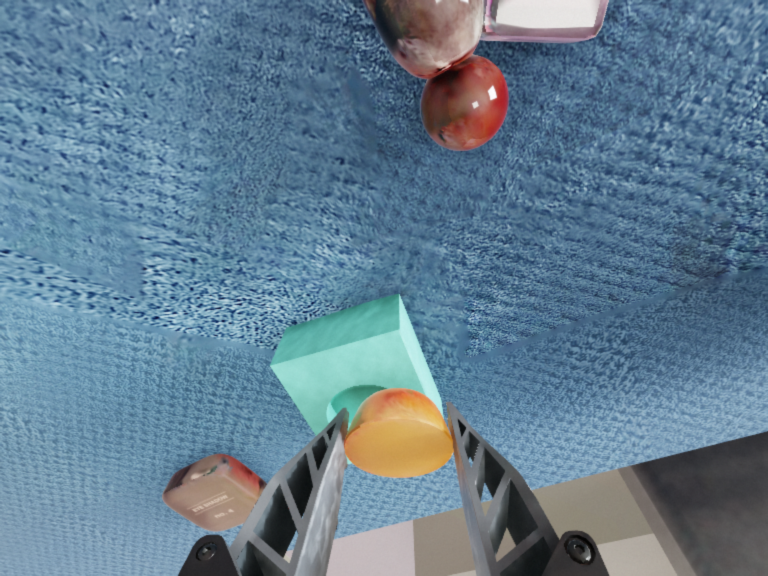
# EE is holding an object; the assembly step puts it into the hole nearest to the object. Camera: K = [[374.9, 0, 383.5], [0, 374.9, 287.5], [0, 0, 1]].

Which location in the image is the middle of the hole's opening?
[368, 416]
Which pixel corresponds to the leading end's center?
[398, 411]
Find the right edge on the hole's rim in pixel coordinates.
[411, 418]
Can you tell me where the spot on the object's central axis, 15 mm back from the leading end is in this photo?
[398, 446]
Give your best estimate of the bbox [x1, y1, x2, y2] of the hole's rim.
[326, 385, 411, 444]
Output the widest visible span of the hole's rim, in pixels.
85 px
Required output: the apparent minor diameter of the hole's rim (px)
59 px
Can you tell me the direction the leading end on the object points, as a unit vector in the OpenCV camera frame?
[0.02, -0.60, 0.80]
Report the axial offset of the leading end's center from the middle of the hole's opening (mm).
13 mm
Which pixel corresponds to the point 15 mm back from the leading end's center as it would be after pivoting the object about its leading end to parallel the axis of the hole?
[398, 443]
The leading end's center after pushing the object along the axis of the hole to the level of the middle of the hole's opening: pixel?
[397, 386]
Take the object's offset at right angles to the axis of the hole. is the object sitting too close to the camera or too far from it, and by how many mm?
too close to the camera, 19 mm
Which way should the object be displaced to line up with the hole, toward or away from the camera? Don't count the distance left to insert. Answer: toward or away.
away
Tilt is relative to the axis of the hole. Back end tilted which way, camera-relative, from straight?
Away from the camera.
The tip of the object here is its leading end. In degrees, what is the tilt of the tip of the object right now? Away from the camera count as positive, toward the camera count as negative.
-7°
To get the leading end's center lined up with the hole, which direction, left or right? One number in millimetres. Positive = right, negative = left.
-12
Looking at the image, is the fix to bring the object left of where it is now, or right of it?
The fix is to bring it left.
